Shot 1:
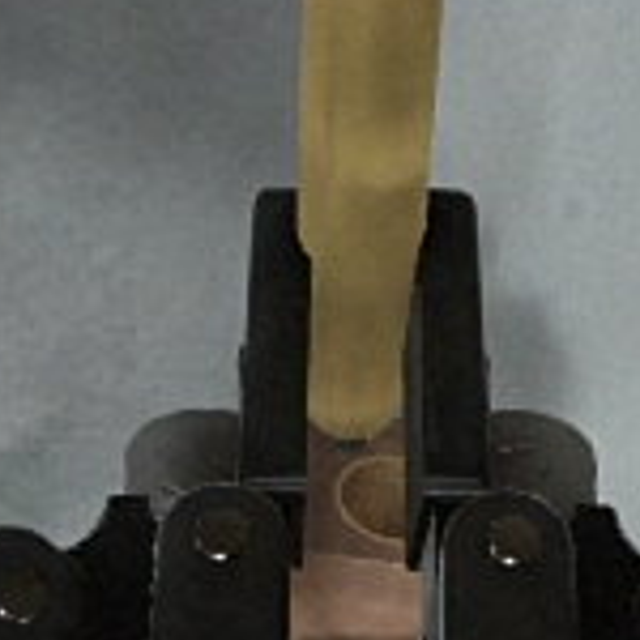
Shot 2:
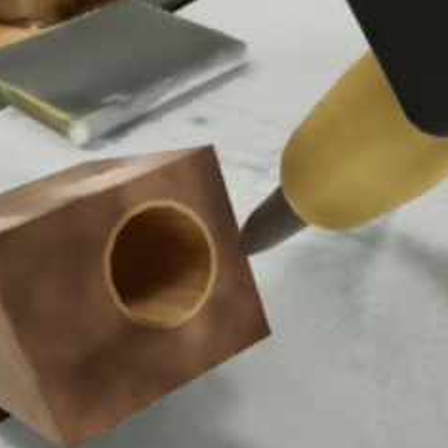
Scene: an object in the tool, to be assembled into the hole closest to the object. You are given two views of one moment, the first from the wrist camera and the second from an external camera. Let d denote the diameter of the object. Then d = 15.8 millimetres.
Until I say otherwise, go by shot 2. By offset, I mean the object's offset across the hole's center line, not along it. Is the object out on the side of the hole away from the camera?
Yes

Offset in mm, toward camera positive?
-8 mm

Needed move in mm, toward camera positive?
8 mm

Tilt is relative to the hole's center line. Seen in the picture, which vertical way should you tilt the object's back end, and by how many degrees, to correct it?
Down, 24.8°

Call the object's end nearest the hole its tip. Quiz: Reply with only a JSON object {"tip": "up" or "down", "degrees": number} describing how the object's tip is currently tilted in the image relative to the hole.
{"tip": "down", "degrees": 24.8}

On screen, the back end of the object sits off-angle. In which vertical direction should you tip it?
Down

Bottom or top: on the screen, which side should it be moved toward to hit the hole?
bottom

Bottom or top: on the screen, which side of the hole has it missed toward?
top

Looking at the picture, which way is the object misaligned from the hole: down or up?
Up

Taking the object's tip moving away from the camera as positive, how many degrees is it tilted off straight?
4.2°
